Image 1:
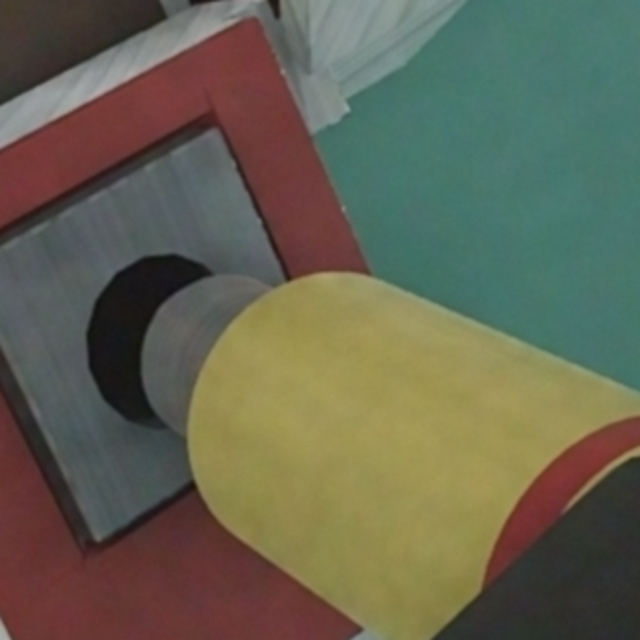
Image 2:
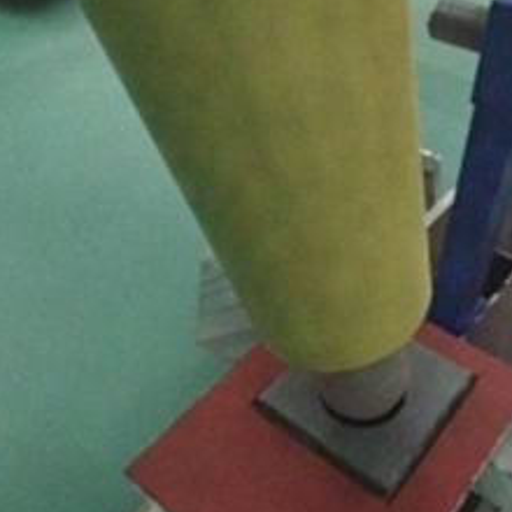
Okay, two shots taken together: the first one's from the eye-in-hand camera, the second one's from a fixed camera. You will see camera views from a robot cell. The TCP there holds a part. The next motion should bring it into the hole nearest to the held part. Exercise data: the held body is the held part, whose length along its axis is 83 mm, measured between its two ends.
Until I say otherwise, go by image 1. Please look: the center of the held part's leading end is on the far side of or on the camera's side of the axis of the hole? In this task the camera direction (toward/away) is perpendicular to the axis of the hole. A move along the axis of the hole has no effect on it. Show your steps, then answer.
Image 1: leading end at [206, 349], hole at [165, 341]
Image 2: leading end at [365, 386], hole at [362, 388]
Let g be the gap along the axis, d the offset away from image 1's camera, and s the offset downward in image 1
s ≈ 0.3 mm
In image 1 it looks 3.4 mm out along the axis: 0.47 g + 0.88 d = 3.4
In image 2 it looks 0.4 mm out along the axis: 0.54 g - 0.77 d - 0.34 s = 0.4
Solving: g = 3.7 mm, d = 1.9 mm
Final answer: far side
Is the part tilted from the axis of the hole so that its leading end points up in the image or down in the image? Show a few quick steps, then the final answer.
Leading end at [206, 349]
30 mm back along its center line: [378, 446]
If it were straight, that would be at [408, 369]
The difference has a component of 79.4 px down in the image
At about 13.91 px/mm, that's 79.4 / 13.91 = 5.7 mm
Its tail end leans asin(5.7 / 30) = 11° that way, so its leading end points up in the image
Final answer: up
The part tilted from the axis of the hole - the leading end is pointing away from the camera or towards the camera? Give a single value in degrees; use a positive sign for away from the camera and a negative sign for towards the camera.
3
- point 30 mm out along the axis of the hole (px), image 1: [359, 360]
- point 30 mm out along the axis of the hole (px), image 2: [372, 250]
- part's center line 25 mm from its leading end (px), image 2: [333, 275]
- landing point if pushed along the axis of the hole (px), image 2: [364, 398]
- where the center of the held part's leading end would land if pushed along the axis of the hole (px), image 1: [184, 346]
